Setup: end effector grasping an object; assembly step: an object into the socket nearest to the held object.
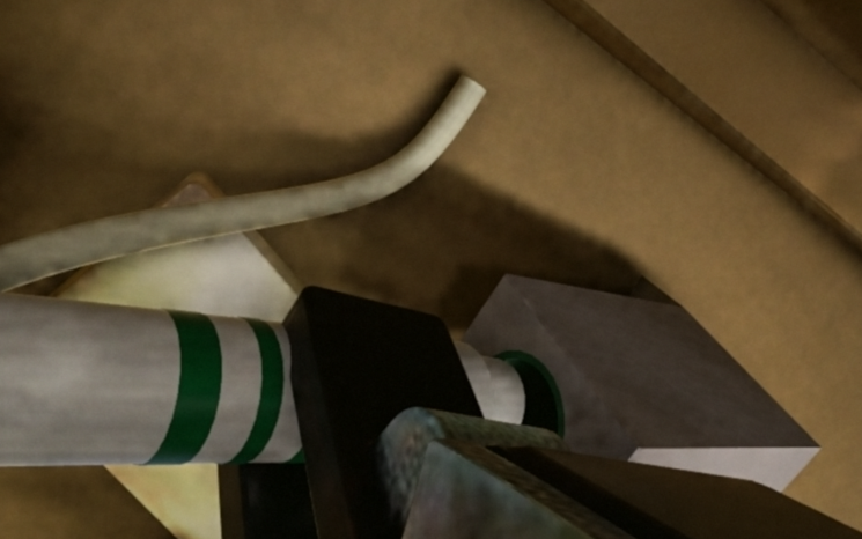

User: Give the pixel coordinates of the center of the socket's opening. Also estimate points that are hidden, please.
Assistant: (511, 420)

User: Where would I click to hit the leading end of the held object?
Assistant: (494, 400)

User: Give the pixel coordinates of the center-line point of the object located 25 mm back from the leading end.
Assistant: (368, 395)

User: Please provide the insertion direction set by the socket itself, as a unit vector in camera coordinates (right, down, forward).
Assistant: [0.75, 0.22, 0.63]

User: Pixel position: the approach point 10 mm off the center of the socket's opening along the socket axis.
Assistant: (466, 418)

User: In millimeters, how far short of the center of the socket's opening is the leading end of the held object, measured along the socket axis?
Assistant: 2 mm

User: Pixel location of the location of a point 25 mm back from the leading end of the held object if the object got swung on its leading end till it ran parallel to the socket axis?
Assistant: (368, 395)

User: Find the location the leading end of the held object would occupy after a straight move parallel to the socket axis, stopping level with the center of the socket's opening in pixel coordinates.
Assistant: (505, 401)

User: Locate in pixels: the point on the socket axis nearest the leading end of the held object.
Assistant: (501, 419)

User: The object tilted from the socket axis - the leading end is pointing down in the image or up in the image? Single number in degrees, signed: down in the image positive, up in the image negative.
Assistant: 0

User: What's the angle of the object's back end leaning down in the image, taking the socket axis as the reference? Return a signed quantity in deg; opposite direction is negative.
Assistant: 0

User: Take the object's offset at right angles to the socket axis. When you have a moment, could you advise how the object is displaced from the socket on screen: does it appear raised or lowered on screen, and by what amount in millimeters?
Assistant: Raised, 3 mm

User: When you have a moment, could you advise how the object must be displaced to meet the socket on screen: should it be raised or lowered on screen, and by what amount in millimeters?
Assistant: Lowered, 3 mm

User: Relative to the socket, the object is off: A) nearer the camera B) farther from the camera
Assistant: B

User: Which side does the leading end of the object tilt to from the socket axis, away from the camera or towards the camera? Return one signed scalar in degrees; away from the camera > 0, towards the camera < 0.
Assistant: 0

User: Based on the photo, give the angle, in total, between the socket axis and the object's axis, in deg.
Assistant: 0
